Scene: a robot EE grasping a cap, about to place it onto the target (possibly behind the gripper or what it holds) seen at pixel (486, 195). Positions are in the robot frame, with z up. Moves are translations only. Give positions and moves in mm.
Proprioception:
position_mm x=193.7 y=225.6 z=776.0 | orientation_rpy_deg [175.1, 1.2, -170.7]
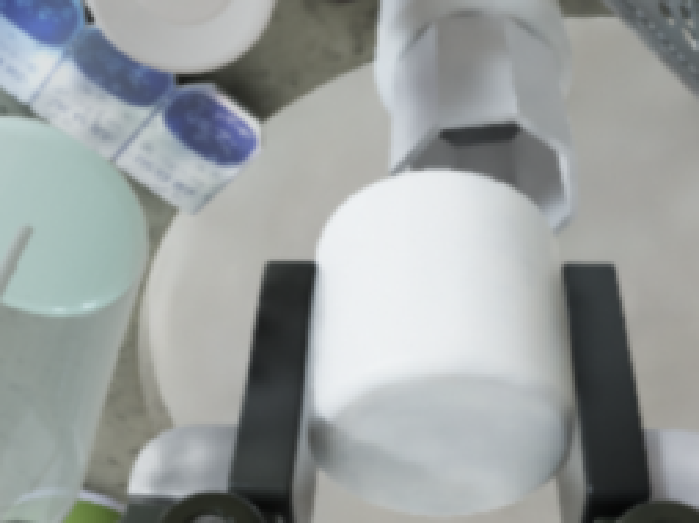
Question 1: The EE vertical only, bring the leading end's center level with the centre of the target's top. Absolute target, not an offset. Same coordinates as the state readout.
x=193.7 y=225.6 z=769.2
